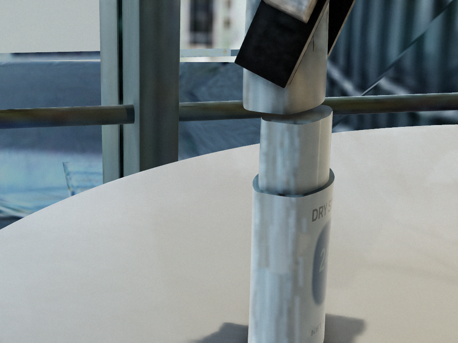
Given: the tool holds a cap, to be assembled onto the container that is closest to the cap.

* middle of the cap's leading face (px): (284, 100)
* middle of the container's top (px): (297, 111)
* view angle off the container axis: 77°
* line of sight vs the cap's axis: 77°
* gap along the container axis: 2 mm
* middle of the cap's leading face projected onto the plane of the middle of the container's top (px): (284, 105)
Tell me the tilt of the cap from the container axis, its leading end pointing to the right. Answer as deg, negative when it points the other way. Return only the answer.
0
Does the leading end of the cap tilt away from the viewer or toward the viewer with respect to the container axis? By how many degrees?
away, 1°
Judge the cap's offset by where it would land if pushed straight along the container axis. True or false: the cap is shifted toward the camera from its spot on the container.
False
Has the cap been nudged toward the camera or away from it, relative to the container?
Away from it
